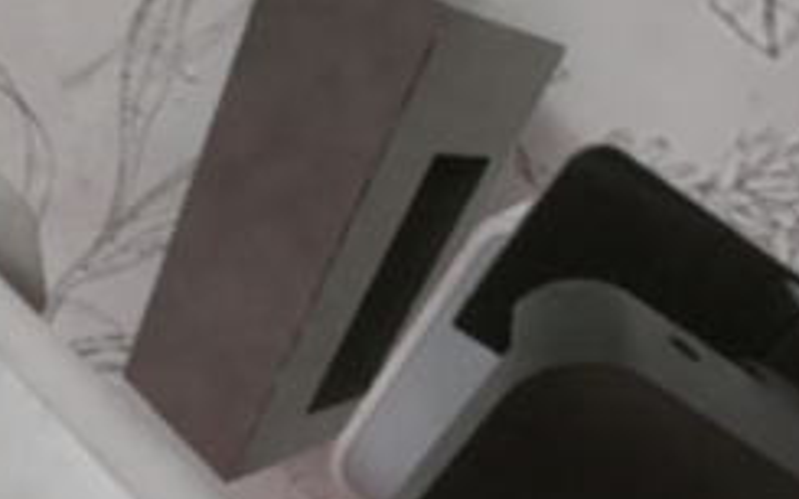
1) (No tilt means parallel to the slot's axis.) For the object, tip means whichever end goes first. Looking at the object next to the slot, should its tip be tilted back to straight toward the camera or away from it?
Its tip should be tilted back away from the camera.

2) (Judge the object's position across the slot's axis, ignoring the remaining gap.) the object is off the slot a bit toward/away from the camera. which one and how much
toward, 18.6 mm
